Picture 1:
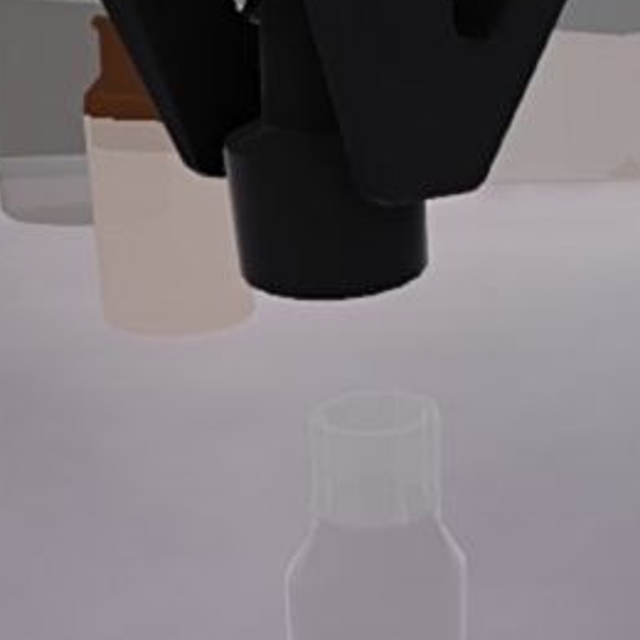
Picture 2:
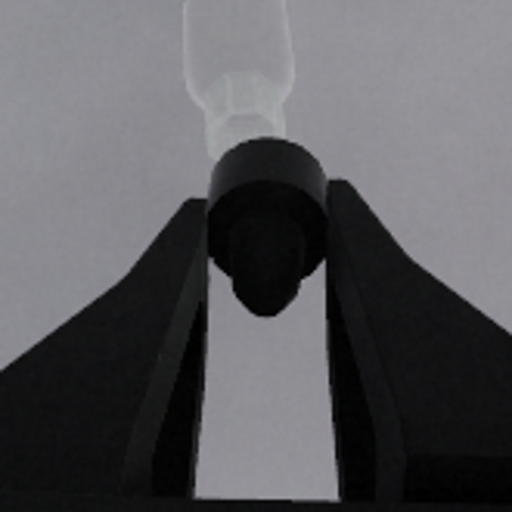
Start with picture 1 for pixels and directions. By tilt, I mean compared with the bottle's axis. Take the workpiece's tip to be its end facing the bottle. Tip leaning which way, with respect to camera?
Away from the camera.
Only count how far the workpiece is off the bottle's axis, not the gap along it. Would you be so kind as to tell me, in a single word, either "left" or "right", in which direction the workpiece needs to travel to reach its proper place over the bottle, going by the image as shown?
right
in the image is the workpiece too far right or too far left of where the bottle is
too far left
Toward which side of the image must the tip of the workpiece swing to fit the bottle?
Left
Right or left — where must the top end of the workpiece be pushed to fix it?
It must be pushed to the right.
